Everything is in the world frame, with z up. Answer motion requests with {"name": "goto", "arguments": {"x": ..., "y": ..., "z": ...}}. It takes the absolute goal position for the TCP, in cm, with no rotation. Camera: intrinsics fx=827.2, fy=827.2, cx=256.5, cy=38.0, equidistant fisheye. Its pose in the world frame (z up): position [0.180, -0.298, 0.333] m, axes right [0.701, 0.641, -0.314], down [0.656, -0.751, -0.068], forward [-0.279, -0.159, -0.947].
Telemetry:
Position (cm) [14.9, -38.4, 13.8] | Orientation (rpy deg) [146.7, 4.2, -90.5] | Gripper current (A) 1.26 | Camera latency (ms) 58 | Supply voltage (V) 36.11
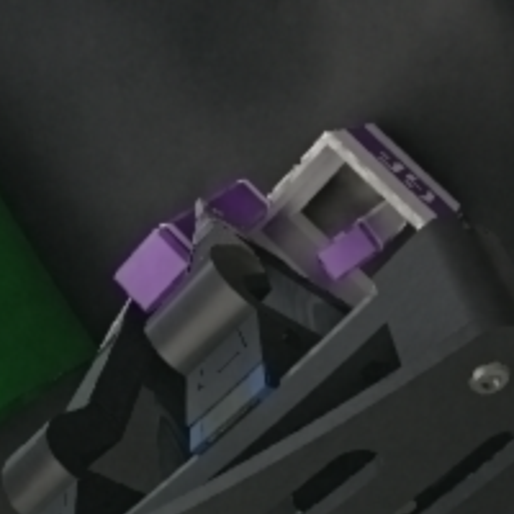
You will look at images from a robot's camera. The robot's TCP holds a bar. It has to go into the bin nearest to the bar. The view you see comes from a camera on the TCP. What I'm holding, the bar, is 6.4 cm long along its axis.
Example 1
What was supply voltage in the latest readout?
36.11 V
